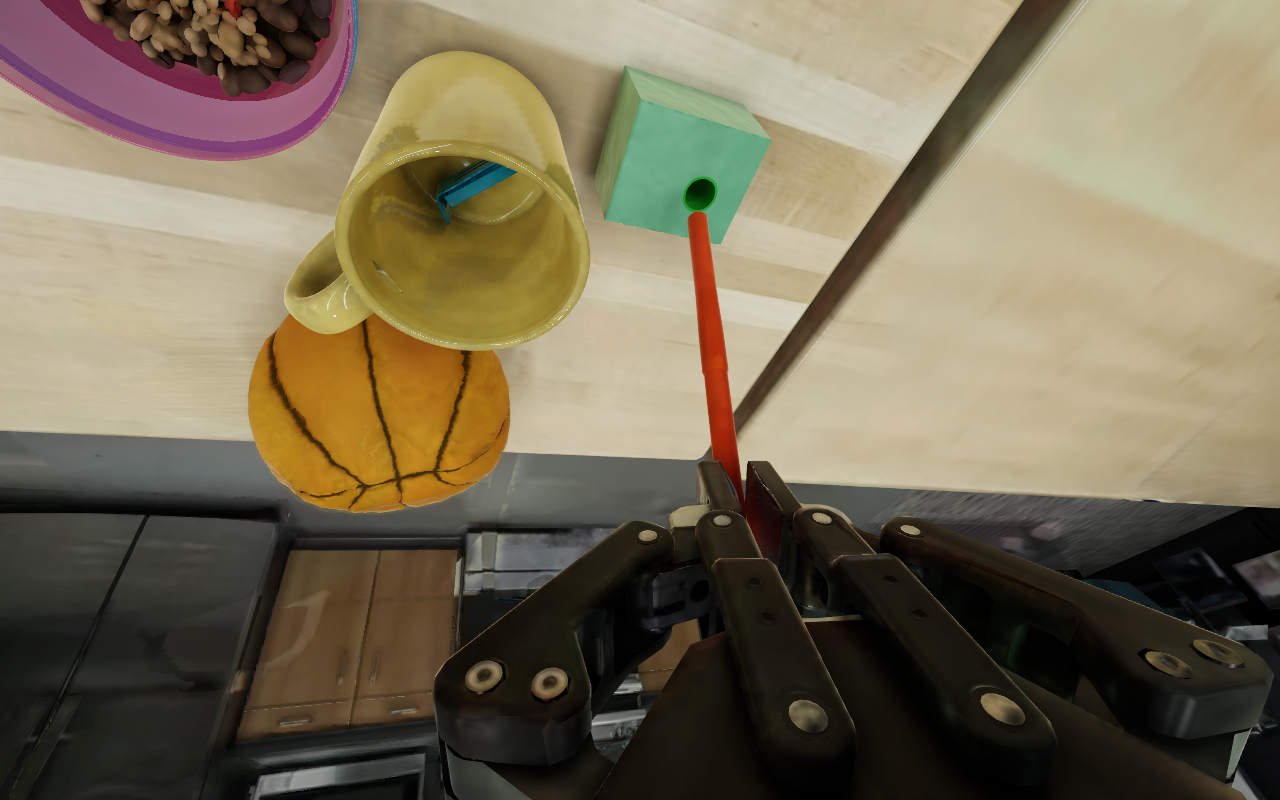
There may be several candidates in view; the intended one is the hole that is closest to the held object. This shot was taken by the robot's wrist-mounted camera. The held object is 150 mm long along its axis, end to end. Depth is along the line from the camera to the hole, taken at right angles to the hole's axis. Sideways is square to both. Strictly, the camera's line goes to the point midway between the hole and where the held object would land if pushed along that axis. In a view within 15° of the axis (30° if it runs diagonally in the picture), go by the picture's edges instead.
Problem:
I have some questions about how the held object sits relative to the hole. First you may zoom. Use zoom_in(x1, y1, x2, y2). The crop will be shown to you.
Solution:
zoom_in(620, 160, 740, 280)
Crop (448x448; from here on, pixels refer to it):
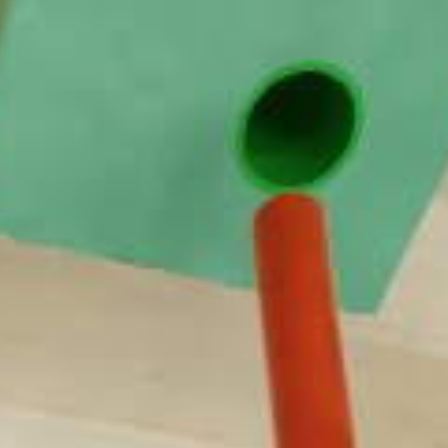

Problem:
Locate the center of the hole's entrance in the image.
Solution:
(299, 130)

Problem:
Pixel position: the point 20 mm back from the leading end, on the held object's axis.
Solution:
(302, 342)

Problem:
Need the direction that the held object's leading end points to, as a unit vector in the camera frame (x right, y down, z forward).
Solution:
[-0.03, -0.87, 0.50]

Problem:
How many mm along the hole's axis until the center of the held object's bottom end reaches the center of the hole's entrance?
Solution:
20.2 mm

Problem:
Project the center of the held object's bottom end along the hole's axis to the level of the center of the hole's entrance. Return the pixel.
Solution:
(248, 142)

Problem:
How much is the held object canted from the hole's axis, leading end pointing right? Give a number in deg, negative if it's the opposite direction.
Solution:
13

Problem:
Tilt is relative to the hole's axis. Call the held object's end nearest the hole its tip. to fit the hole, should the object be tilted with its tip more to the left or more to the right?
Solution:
left

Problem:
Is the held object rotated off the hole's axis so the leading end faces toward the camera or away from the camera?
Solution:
Toward

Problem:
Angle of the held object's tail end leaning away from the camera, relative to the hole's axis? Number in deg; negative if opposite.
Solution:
5

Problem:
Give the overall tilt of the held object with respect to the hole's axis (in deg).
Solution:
14
